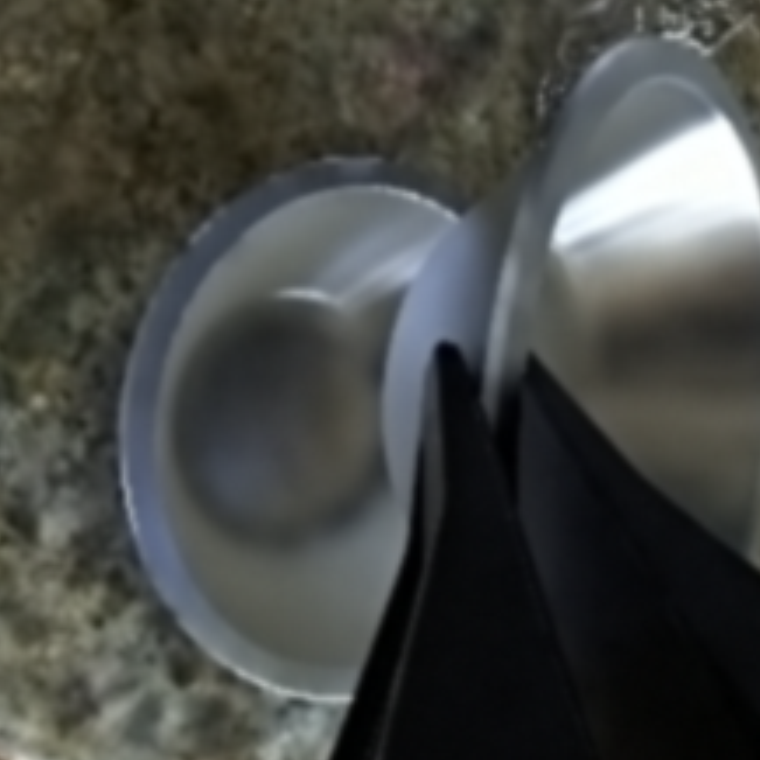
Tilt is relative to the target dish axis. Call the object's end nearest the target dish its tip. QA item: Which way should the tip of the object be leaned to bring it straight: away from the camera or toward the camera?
The tip should be leaned 11° away from the camera.
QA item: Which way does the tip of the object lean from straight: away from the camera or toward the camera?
The tip leans 11° toward the camera.
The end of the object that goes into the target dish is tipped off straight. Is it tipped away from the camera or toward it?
toward
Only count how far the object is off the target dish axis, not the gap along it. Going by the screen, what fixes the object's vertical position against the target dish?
Bring it lower
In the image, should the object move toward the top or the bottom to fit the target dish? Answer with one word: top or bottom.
bottom
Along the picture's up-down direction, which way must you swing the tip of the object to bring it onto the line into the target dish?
Downward
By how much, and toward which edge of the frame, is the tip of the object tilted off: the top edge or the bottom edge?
4° toward the top edge
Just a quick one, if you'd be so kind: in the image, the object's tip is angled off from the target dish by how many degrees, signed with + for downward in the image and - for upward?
-4°
